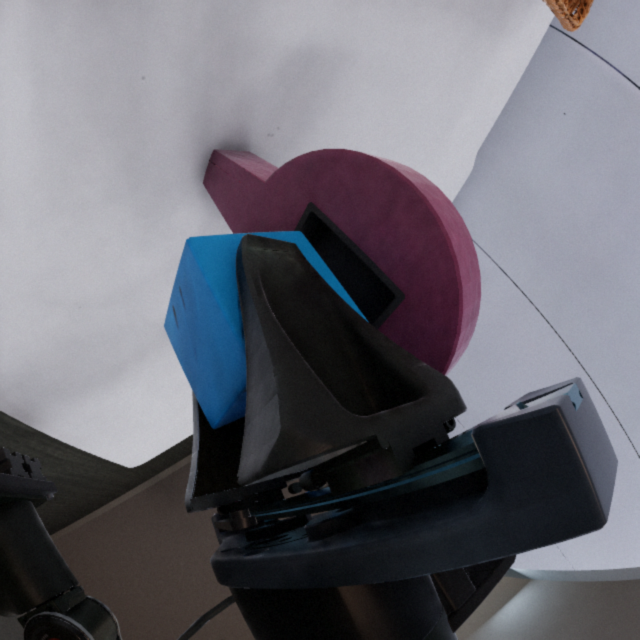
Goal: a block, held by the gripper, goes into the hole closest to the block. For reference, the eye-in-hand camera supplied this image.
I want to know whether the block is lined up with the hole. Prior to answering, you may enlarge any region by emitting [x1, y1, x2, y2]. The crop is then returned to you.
[80, 160, 380, 460]
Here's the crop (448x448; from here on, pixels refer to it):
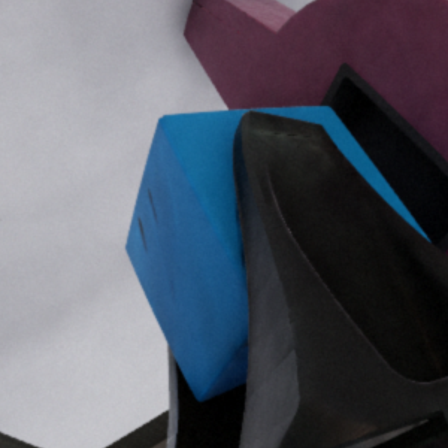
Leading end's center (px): [335, 228]
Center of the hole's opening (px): [360, 200]
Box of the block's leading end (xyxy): [263, 103, 438, 340]
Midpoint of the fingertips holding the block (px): [241, 213]
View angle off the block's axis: 48°

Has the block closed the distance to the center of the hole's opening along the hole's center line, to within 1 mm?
No
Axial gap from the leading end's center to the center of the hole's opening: 11 mm
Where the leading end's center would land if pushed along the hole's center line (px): [361, 219]

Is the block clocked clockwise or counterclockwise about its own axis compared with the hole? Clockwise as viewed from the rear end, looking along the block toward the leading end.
Clockwise

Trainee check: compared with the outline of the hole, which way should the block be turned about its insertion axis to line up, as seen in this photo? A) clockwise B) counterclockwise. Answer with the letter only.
B

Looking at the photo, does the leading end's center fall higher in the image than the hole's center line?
No

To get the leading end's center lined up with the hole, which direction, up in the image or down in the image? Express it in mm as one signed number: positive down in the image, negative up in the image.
-5

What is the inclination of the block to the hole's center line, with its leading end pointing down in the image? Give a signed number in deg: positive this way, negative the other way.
4

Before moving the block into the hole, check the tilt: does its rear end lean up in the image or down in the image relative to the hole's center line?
Up

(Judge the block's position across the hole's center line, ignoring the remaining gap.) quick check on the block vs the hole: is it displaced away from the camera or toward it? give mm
away from the camera, 2 mm

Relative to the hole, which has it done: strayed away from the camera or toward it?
away

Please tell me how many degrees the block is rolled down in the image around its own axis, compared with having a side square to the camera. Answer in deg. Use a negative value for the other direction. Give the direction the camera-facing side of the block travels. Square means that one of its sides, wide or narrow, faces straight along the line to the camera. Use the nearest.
-27

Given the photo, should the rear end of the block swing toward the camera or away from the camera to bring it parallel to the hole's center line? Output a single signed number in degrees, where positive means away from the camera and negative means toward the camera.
-1
